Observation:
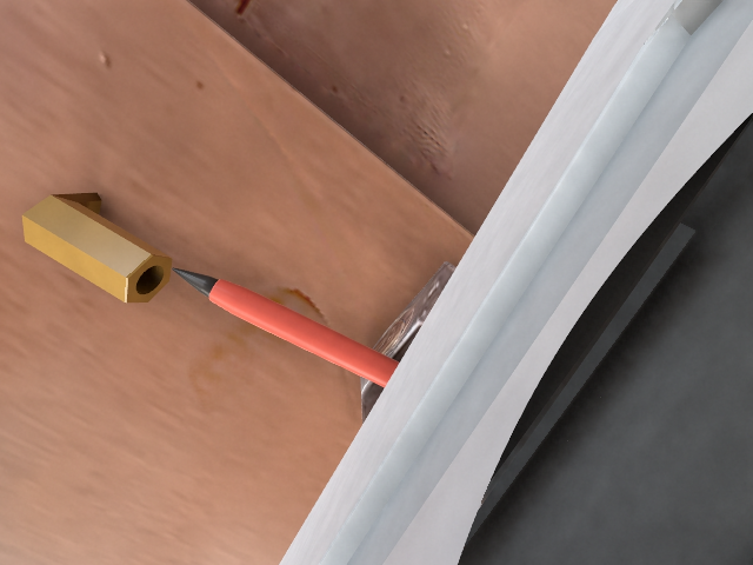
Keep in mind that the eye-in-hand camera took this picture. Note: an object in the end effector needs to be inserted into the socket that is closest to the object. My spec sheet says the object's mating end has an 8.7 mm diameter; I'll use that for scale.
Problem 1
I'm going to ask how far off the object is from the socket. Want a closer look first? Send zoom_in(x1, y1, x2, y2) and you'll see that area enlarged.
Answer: zoom_in(100, 190, 310, 400)
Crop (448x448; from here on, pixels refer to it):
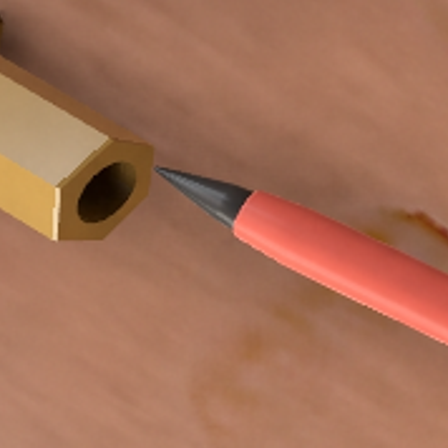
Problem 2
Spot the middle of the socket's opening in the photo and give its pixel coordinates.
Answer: (107,192)
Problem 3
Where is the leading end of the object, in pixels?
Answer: (155,168)
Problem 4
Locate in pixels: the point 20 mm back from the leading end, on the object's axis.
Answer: (288,232)
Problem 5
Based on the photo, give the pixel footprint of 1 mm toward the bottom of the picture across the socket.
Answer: 7.7
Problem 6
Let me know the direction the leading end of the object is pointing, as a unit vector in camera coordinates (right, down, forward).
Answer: [-0.88, -0.45, -0.11]
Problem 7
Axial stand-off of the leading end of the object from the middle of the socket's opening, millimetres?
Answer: 2.9 mm
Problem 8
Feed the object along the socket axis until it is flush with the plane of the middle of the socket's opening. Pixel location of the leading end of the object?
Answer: (138,157)
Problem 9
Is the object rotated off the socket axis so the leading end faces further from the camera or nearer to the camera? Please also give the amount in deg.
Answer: 11° nearer
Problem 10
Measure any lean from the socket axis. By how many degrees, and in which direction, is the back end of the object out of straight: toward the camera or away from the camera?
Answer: 11°, away from the camera
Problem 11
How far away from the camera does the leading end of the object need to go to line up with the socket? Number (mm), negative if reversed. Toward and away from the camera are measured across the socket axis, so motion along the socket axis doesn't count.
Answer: -0.5
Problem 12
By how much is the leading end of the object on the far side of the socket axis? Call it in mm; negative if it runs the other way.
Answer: 0.5
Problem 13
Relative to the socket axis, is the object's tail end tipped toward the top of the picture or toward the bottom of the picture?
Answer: Up
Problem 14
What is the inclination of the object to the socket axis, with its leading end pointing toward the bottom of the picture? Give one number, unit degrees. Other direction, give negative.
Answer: 5
